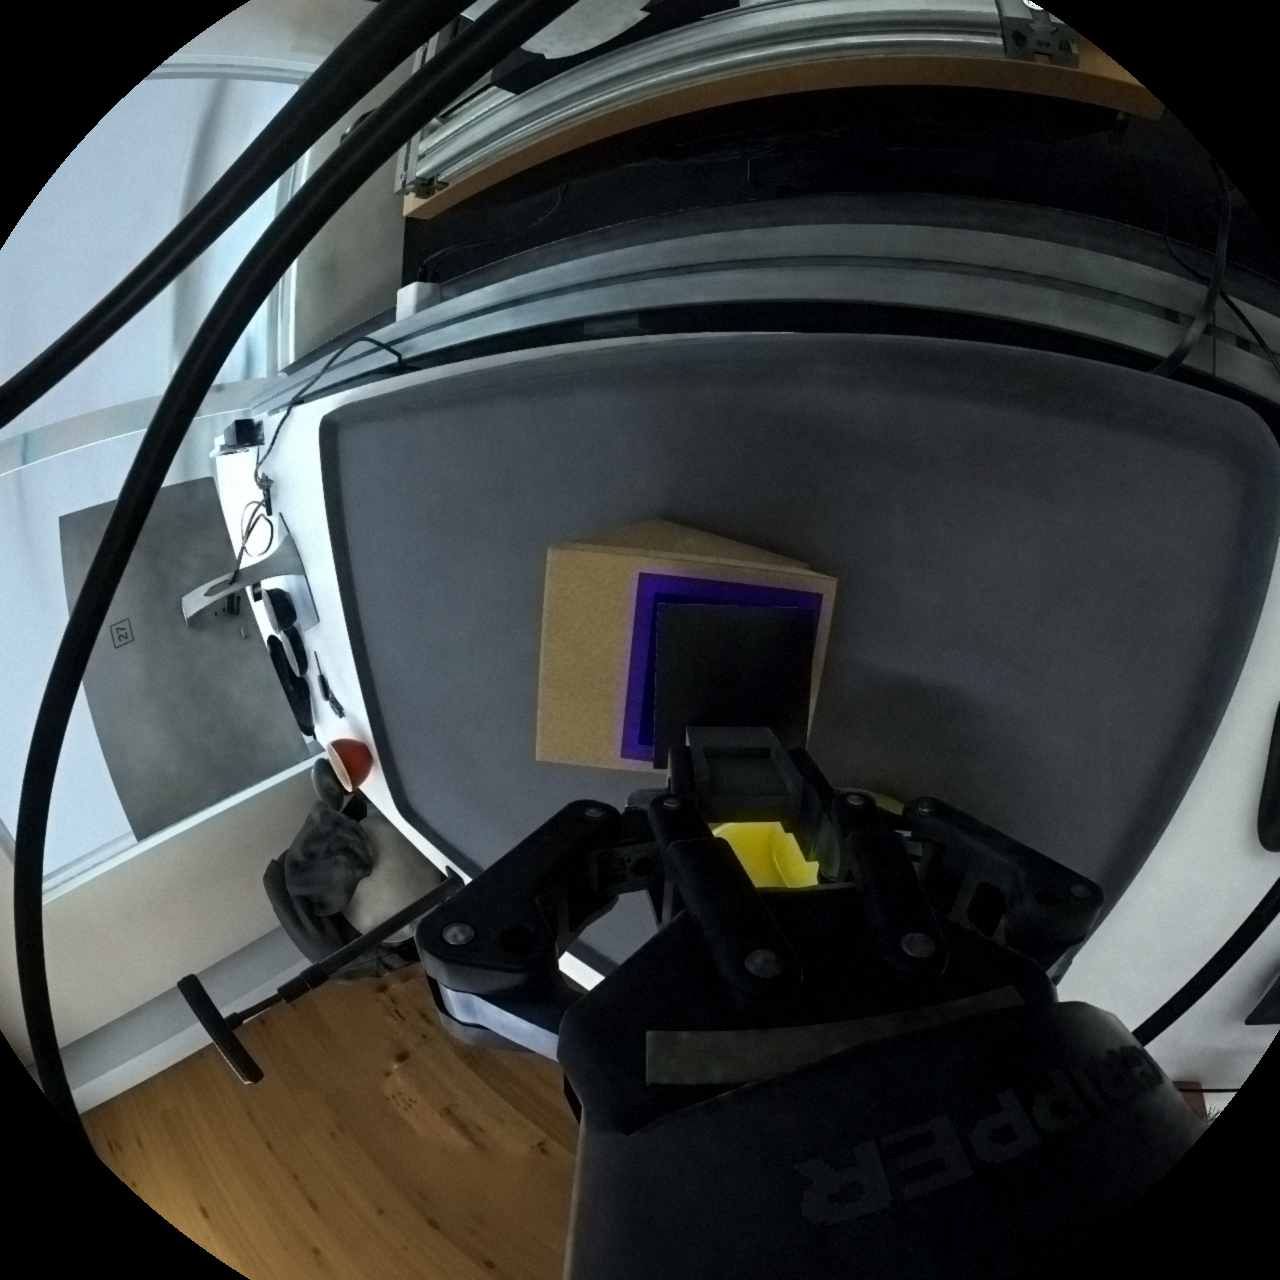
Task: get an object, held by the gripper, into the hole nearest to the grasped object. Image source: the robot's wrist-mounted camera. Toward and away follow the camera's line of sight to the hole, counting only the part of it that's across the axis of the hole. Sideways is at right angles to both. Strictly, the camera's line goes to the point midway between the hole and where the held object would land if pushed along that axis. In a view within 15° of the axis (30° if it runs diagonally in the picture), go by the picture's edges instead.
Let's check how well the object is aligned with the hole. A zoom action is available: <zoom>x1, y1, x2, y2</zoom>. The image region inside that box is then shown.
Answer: <zoom>610, 540, 920, 850</zoom>
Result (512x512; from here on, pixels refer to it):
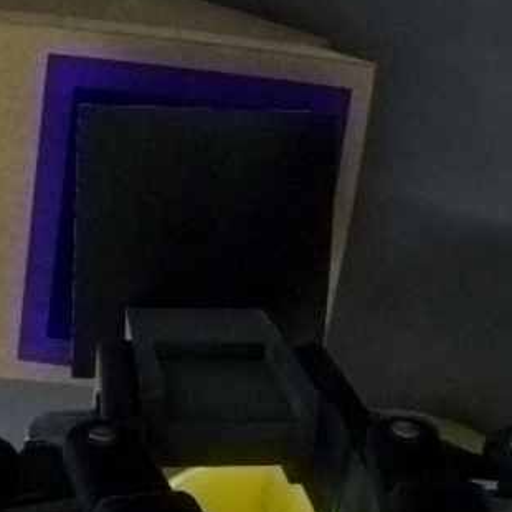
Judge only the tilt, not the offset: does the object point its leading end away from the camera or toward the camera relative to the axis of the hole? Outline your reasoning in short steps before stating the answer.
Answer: Leading end at (202, 242)
50 mm back along its center line: (246, 314)
If it were straight, that would be at (252, 331)
The difference has a component of 17.1 px toward the camera
At about 5.17 px/mm, that's 17.1 / 5.17 = 3.3 mm
Its tail end leans asin(3.3 / 50) = 4° that way, so its leading end points away from the camera
So: away
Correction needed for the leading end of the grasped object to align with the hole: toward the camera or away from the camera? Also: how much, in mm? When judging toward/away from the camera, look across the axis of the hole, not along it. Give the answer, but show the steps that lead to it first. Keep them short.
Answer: Leading end at (202, 242), hole at (183, 229)
Gap along the axis ≈ 14.2 mm
Pushed straight in, it lands at (192, 224)
Its miss has a component of 0.3 px toward the camera
Scale that way ≈ 3.89 px/mm
Offset = 0.3 / 3.89 = 0.1 mm
So: away, 0.1 mm
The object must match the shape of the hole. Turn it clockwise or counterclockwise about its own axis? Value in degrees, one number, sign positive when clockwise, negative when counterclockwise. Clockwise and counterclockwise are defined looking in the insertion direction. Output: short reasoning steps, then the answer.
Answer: Across its leading end, its midline runs from (74, 239) to (325, 243)
Matched to the hole, that would run from (75, 229) to (323, 253)
So it's rolled about 5° counterclockwise
So: 5
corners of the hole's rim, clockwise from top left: (73, 86), (322, 114), (278, 356), (45, 339)
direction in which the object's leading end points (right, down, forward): [0.03, -0.16, 0.99]
